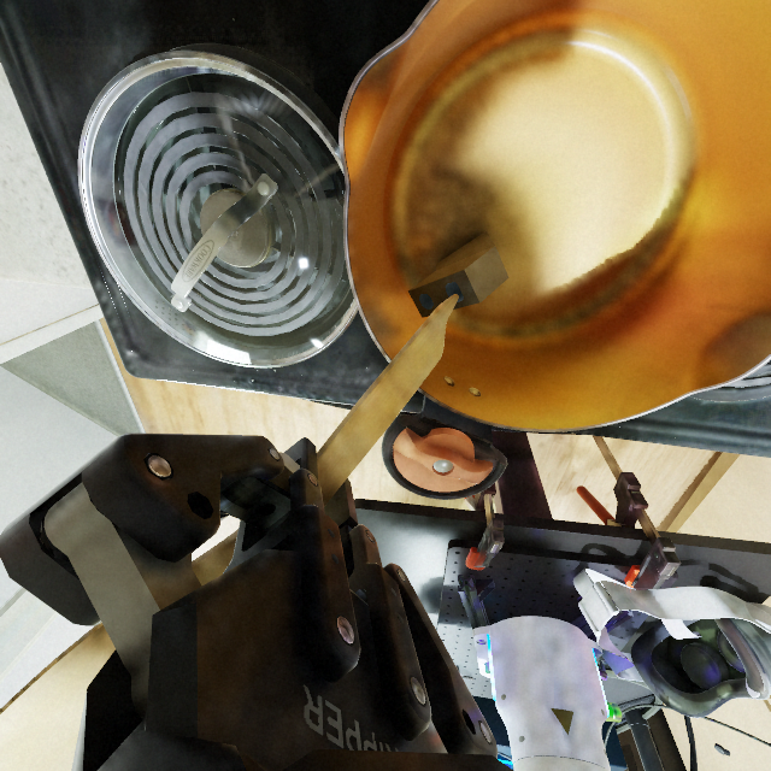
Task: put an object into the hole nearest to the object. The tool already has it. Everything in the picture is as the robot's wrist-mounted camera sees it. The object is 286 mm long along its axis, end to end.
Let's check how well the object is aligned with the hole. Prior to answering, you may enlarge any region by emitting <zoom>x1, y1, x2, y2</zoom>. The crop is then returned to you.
<zoom>380, 240, 510, 370</zoom>
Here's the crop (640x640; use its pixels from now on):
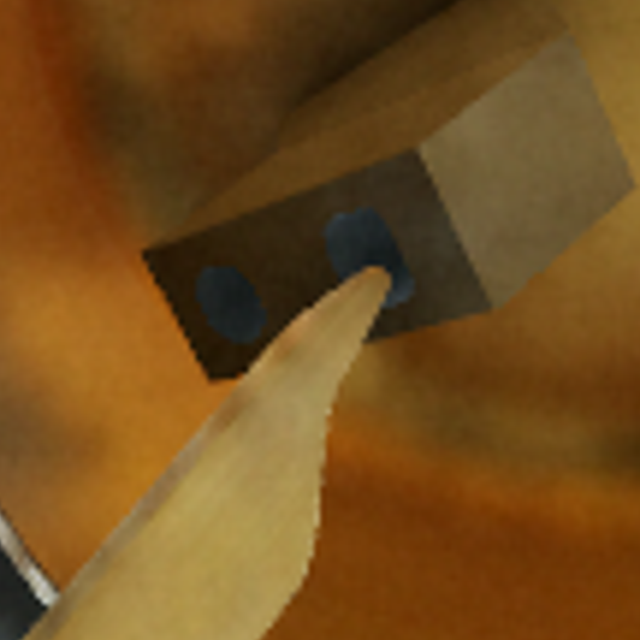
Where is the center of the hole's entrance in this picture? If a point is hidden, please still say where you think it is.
x=367, y=259
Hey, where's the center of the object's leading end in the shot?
x=375, y=278
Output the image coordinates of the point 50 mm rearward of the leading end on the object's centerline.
x=182, y=508
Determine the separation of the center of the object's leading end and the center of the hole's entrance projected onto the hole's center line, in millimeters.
5 mm
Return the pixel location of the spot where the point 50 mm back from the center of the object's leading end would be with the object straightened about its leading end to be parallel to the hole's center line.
x=128, y=479
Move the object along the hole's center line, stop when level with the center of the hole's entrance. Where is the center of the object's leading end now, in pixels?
x=397, y=259
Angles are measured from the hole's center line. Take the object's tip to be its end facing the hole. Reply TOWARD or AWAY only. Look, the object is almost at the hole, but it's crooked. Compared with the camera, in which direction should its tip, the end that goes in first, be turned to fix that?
TOWARD
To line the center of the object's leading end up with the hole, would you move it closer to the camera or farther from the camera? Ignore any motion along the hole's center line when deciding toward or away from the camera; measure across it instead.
farther
